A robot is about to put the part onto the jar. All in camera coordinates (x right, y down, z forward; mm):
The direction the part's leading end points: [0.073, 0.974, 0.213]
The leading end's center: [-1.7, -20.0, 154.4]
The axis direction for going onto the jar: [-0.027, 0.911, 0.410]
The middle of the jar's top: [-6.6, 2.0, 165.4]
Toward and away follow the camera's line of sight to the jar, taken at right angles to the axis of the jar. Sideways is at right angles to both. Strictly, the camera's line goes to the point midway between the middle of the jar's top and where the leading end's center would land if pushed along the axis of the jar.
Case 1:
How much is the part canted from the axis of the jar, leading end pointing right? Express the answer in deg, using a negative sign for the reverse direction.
+5.5

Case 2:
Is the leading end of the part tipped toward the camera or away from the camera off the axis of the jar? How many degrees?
Toward, 12.1°

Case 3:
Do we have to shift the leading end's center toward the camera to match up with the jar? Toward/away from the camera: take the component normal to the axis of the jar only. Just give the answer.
No

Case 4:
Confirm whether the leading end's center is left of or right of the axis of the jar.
Right
